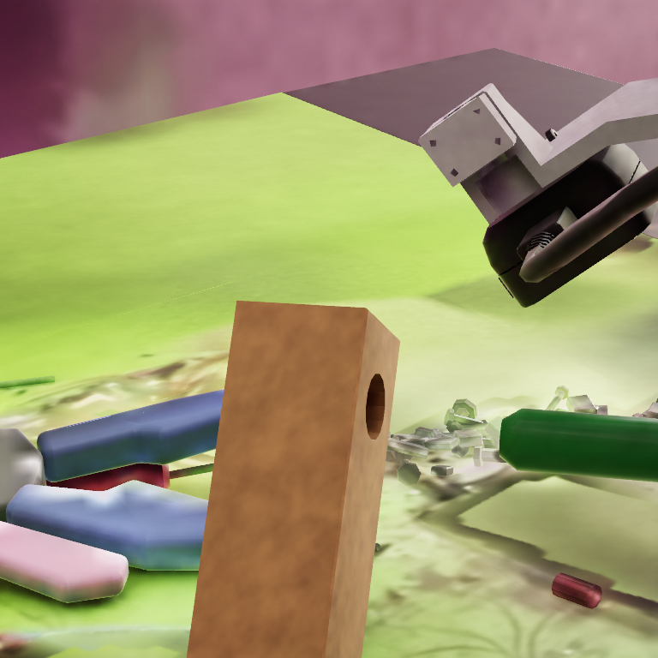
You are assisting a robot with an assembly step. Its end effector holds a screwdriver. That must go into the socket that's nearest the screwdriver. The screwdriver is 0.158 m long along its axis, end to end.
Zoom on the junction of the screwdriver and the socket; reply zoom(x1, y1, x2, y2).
zoom(278, 230, 658, 610)
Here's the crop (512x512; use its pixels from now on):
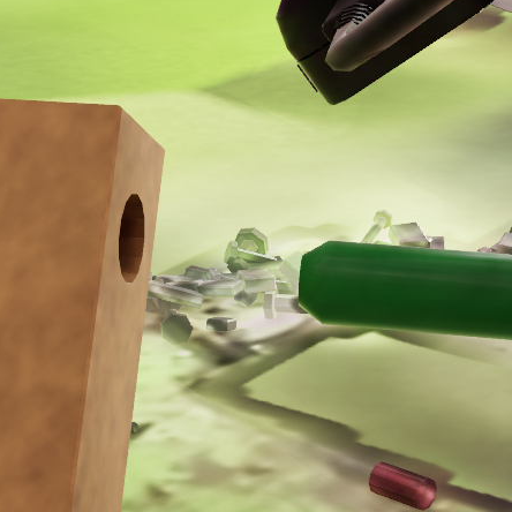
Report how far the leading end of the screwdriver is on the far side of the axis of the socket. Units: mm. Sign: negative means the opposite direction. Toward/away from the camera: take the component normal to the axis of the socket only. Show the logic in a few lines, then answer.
Leading end at [300, 280], socket at [131, 238]
Gap along the axis ≈ 33.7 mm
Pushed straight in, it lands at [137, 268]
Its miss has a component of 7.9 px farther from the camera
Scale that way ≈ 1.36 px/mm
Offset = 7.9 / 1.36 = 5.8 mm
Answer: 5.8
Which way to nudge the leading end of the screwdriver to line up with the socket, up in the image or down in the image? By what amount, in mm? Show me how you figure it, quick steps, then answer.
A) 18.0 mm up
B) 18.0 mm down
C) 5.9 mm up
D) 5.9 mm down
Leading end at [300, 280], socket at [131, 238]
Gap along the axis ≈ 33.7 mm
Pushed straight in, it lands at [137, 268]
Its miss has a component of 29.1 px down in the image
Scale that way ≈ 4.97 px/mm
Offset = 29.1 / 4.97 = 5.9 mm
Answer: C
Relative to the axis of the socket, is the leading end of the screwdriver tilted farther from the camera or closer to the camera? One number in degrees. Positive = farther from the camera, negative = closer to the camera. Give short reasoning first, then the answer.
Leading end at [300, 280]
30 mm back along its center line: [452, 291]
If it were straight, that would be at [450, 291]
The difference has a component of 2.9 px farther from the camera
At about 0.84 px/mm, that's 2.9 / 0.84 = 3.5 mm
Its rear end leans asin(3.5 / 30) = 7° that way, so its leading end points closer to the camera
Answer: -7
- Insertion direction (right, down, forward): [-0.95, -0.06, 0.30]
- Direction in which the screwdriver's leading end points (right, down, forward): [-0.98, -0.07, 0.19]
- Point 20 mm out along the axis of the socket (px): [228, 245]
